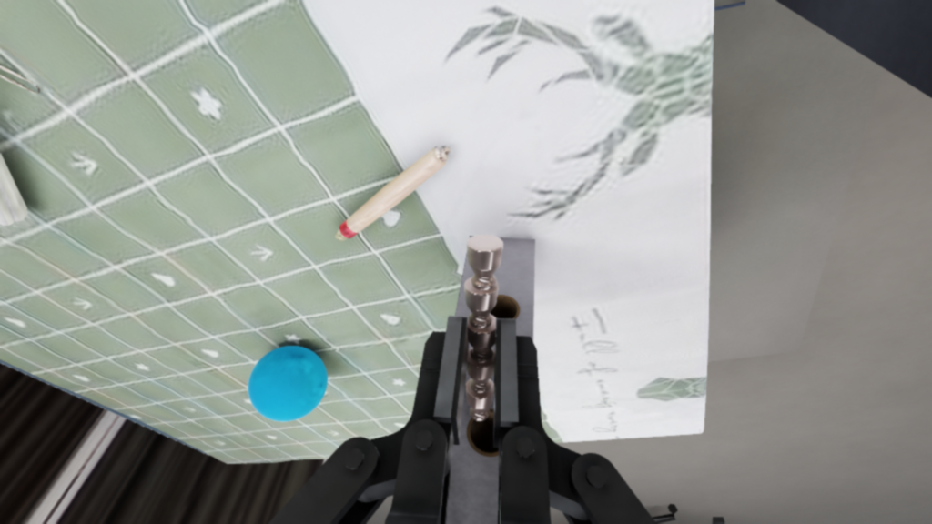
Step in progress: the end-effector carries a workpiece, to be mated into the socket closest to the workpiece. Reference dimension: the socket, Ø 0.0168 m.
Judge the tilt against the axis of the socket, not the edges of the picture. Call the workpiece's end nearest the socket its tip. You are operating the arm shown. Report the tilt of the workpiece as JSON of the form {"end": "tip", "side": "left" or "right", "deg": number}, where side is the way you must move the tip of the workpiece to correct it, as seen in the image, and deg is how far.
{"end": "tip", "side": "right", "deg": 2}
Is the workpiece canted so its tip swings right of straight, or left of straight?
Left
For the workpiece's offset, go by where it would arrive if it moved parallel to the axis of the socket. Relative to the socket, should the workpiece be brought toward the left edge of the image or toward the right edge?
It should be brought toward the right edge.
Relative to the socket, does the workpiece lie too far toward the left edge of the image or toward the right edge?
It lies too far toward the left edge.
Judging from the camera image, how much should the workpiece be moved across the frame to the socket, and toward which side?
4.2 mm toward the right
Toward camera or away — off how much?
4.1 mm away from the camera.
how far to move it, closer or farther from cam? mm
closer, 4.1 mm
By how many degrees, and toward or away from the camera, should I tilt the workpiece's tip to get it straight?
16 degrees, away from the camera.
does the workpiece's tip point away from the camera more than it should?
no
